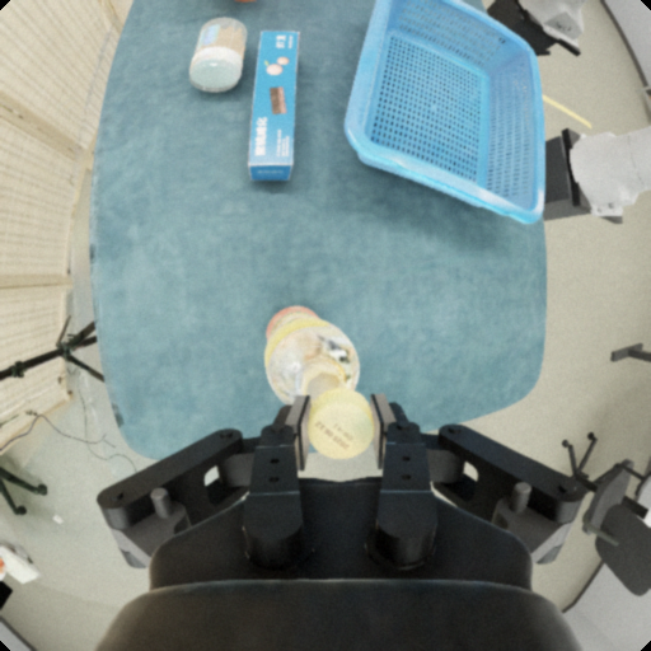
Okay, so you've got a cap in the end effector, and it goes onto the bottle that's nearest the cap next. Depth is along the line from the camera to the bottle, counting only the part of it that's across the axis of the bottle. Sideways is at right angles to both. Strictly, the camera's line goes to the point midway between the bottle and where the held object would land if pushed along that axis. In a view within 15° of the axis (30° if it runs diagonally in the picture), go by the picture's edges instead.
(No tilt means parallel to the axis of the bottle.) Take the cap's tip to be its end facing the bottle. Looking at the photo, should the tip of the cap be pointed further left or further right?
It should be pointed further left.
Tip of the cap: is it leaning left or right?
Right.
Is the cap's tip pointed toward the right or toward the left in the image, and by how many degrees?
Toward the right, 11.5°
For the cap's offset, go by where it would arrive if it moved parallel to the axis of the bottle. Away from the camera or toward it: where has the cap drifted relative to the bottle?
Away from it
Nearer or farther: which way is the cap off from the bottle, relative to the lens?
Farther
